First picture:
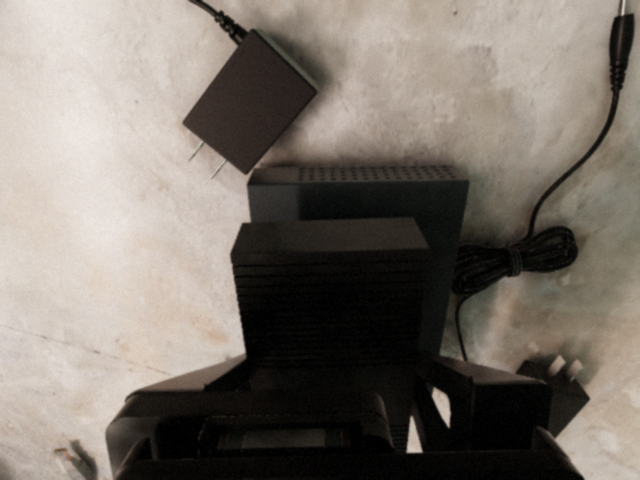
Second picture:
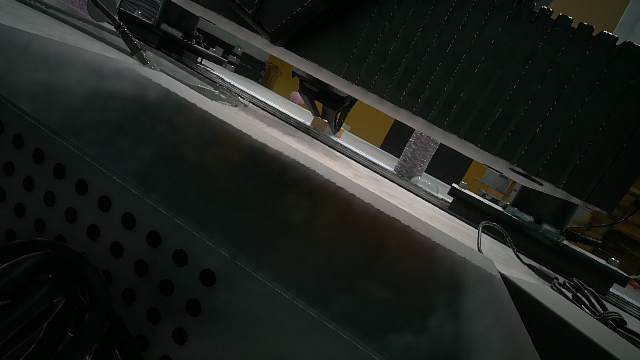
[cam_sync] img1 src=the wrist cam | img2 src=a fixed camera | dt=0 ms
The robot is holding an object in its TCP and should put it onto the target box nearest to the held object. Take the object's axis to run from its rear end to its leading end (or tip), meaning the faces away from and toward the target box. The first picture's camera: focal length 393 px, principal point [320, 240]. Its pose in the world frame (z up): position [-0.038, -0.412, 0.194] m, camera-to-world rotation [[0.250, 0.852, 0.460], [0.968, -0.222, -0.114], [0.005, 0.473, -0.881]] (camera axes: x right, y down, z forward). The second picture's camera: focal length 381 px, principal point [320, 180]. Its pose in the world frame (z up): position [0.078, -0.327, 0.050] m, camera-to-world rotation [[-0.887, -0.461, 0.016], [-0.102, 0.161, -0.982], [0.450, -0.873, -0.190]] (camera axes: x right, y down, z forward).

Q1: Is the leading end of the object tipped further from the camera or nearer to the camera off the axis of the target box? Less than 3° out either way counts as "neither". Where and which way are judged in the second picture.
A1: neither
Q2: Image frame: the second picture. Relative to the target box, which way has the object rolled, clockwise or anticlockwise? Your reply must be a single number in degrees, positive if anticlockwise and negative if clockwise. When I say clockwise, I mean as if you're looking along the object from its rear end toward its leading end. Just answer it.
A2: 1.0
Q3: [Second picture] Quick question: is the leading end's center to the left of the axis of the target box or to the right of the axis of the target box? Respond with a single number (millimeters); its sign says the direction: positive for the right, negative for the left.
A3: 8.7
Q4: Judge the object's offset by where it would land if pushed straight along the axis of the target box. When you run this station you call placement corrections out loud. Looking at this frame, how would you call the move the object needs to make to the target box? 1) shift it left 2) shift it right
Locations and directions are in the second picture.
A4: 1
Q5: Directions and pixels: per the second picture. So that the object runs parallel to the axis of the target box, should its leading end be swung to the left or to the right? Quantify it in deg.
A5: right, 0.6°
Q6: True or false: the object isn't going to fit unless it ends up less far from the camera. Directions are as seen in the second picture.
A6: True
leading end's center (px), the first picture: [330, 353]
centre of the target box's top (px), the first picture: [353, 321]
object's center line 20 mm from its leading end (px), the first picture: [332, 386]
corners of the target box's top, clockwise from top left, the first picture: [245, 184], [471, 180], [429, 417], [271, 419]
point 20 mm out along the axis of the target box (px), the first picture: [356, 347]
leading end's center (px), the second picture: [314, 74]
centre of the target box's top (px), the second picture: [243, 151]
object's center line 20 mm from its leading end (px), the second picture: [347, 8]
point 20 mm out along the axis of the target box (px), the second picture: [274, 83]
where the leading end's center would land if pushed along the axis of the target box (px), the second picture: [274, 157]
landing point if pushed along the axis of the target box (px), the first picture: [329, 316]
